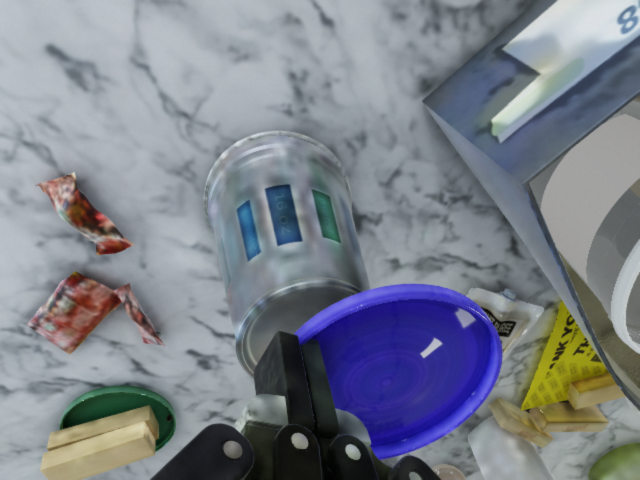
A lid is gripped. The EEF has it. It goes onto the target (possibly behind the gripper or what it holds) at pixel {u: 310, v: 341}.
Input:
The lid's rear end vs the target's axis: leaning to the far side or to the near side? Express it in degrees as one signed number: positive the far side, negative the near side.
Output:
0
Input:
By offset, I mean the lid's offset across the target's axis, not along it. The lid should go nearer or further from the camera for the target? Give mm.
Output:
Further, 8.8 mm.
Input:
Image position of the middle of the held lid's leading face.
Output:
(383, 375)
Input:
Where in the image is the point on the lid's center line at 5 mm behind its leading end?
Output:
(387, 385)
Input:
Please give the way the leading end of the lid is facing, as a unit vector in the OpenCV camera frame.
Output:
[-0.18, -0.54, 0.82]
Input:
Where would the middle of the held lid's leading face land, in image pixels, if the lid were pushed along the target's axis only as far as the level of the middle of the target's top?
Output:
(357, 310)
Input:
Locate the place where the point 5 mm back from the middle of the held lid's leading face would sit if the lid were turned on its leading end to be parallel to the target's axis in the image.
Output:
(387, 385)
